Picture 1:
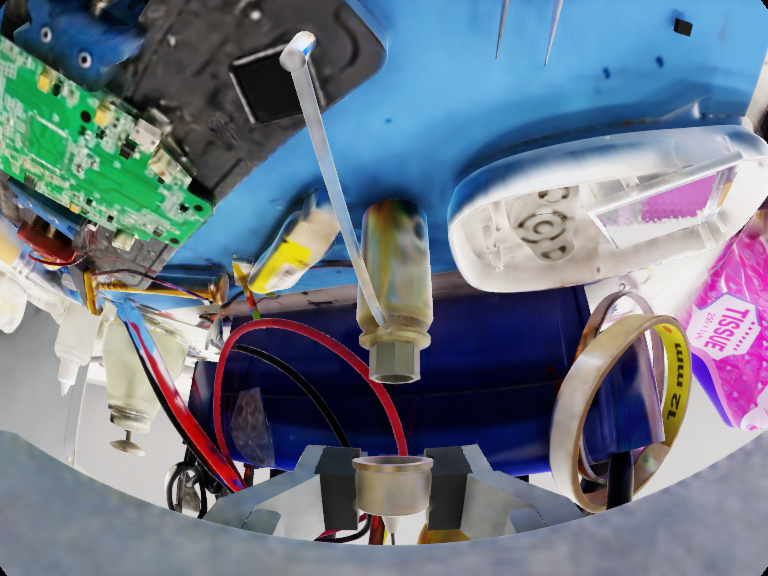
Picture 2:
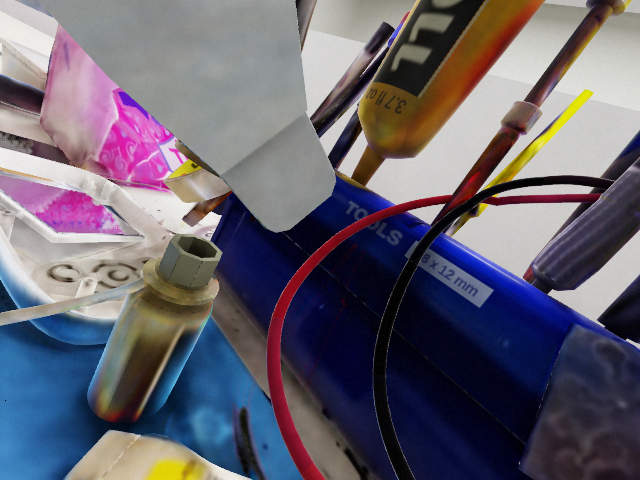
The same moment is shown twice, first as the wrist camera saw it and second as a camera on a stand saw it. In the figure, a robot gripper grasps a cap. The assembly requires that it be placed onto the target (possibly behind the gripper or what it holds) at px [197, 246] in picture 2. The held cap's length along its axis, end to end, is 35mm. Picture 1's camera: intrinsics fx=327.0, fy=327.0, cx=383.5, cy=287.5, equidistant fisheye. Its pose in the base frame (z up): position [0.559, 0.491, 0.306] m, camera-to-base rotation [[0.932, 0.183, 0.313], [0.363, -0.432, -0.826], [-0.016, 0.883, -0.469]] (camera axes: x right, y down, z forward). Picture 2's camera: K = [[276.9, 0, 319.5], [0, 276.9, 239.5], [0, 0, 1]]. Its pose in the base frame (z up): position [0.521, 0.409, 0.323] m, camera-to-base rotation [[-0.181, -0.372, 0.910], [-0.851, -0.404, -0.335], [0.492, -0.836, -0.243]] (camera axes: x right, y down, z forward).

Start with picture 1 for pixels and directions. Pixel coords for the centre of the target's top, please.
(394, 378)

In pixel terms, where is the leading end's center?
(392, 460)

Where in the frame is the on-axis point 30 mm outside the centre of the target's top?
(393, 490)

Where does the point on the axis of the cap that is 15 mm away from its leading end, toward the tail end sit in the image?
(392, 516)

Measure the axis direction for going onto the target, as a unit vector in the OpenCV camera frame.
[0.02, -0.88, 0.47]

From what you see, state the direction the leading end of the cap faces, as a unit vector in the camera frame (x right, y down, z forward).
[0.00, -0.92, 0.39]

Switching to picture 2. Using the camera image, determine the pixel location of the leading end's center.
(217, 168)

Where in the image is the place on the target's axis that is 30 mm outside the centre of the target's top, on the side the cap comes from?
(245, 143)

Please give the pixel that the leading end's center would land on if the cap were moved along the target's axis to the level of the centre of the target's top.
(183, 244)

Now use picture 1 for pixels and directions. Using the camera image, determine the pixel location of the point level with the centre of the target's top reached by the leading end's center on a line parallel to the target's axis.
(393, 375)

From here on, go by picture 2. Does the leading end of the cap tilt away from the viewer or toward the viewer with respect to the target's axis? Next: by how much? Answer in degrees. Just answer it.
toward, 2.3°

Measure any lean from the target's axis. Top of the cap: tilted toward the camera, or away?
Away

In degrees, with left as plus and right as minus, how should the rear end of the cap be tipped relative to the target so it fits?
+4.6°

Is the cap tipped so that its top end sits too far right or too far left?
right

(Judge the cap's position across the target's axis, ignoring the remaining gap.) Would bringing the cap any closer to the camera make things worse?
Yes

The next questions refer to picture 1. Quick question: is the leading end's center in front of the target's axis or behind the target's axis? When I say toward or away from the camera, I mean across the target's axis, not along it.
in front

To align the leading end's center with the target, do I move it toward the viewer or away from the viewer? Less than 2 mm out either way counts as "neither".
away
